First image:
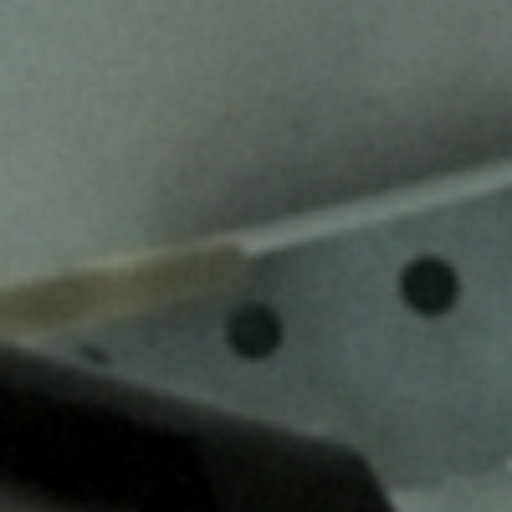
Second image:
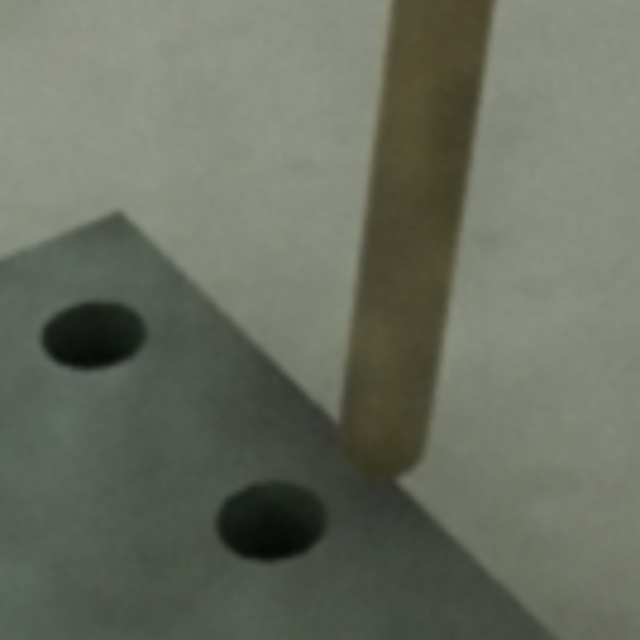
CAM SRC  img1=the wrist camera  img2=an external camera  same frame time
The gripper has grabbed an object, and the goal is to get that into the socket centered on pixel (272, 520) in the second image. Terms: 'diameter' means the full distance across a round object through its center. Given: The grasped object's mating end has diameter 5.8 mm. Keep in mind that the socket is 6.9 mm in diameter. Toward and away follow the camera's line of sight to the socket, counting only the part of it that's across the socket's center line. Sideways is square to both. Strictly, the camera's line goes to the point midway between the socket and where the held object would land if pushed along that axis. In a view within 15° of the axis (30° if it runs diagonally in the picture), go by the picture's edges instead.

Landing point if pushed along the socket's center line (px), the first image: (231, 260)
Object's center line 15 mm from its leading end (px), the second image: (406, 273)
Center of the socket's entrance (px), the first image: (253, 331)
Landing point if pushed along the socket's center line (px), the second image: (381, 464)
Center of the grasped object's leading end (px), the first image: (229, 261)
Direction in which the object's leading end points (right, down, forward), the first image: [0.41, 0.10, 0.91]

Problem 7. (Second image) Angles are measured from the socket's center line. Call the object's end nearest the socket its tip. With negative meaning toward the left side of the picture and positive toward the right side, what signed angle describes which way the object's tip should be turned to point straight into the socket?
+6°
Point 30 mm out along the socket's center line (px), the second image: (255, 124)
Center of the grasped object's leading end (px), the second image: (381, 457)
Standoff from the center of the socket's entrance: 0.6 mm
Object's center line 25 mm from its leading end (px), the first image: (150, 279)
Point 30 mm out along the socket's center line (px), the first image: (149, 385)

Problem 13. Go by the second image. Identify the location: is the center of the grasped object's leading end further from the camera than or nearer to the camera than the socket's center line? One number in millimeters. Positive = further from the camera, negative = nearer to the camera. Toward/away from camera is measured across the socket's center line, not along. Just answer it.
4.7

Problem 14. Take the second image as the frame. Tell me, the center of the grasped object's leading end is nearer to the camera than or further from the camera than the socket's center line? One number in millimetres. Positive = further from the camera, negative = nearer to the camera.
4.7
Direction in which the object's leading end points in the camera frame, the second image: [-0.17, 0.78, 0.60]
